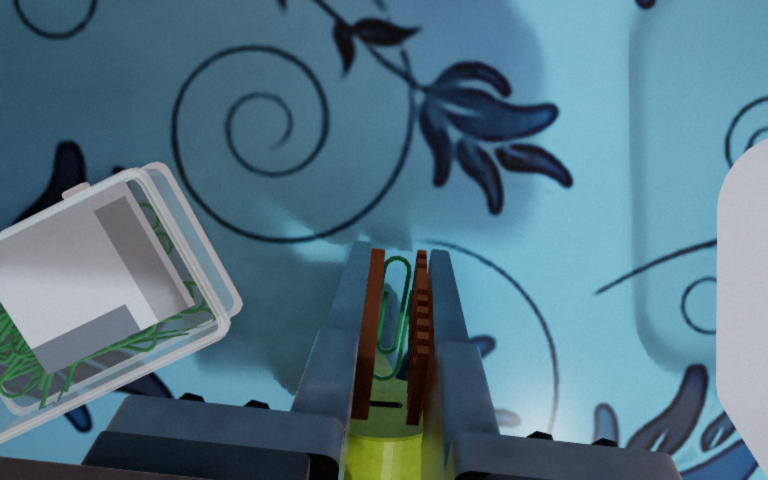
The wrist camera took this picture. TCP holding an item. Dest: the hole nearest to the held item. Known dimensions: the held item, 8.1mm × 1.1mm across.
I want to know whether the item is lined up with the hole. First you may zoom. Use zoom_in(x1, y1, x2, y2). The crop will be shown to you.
zoom_in(260, 250, 490, 480)
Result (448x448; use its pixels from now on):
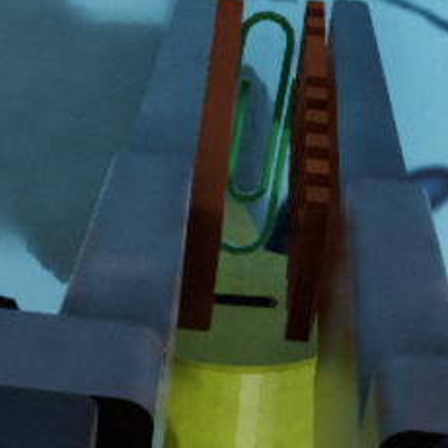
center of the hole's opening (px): [229, 299]
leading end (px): [233, 255]
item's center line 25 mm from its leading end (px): [270, 49]
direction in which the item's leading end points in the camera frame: [-0.17, 0.97, 0.15]
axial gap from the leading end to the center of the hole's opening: 1.5 mm
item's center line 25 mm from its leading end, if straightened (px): [251, 49]

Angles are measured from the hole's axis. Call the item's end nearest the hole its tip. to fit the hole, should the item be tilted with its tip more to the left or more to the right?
right

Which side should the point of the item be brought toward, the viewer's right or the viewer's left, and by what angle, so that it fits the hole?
The viewer's right, 5°

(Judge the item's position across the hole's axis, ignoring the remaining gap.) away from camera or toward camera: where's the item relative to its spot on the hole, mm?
away from camera, 8.3 mm

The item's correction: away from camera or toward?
Toward the camera.

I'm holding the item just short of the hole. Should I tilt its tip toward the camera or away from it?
Away from the camera.
